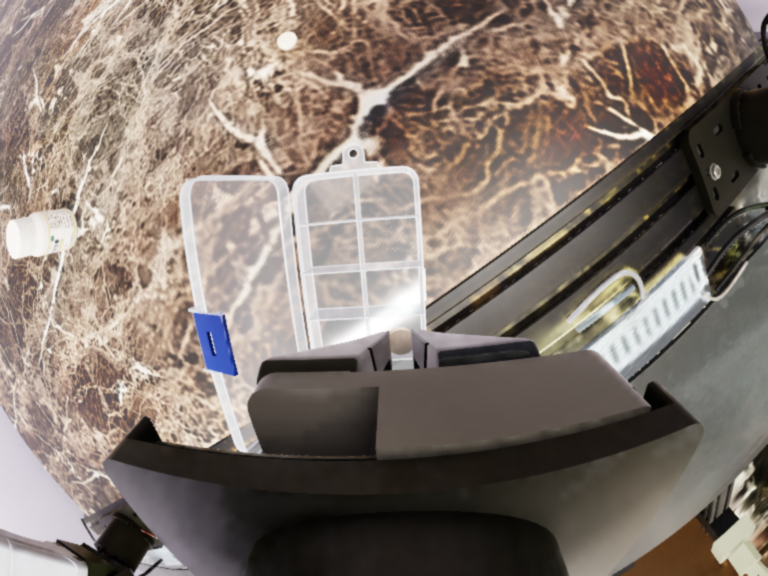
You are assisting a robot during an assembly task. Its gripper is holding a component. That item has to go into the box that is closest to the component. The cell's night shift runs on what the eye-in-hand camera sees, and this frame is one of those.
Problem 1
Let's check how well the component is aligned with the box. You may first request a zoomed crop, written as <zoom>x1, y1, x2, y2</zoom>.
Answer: <zoom>330, 210, 470, 350</zoom>
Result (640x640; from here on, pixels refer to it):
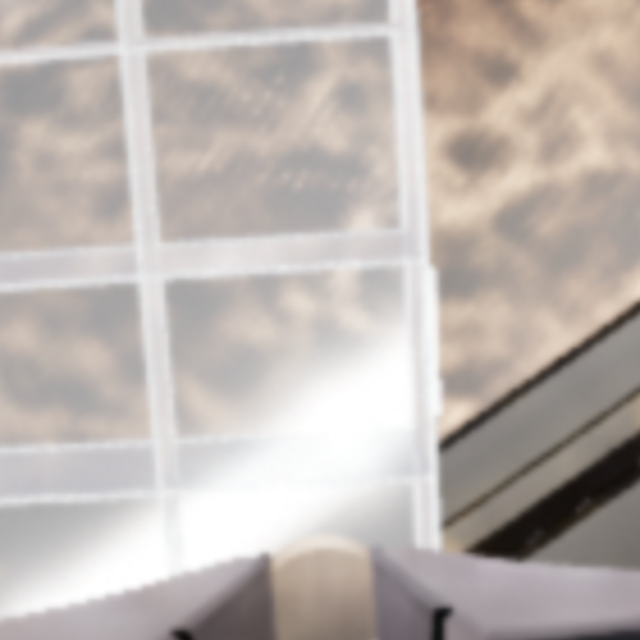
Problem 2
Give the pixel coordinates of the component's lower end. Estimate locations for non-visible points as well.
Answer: (322, 585)
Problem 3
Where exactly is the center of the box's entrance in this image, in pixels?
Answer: (289, 379)
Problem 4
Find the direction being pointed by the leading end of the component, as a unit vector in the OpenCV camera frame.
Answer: [-0.01, -0.39, 0.92]
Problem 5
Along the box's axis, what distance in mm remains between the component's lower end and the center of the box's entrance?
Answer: 34.0 mm
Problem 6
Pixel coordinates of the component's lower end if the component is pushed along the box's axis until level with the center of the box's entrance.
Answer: (317, 466)
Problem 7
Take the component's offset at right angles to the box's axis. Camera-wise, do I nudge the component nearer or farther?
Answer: nearer
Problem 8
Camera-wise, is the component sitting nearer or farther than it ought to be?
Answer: farther
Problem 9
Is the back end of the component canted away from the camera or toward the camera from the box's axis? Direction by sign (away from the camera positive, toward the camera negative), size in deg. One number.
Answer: 8
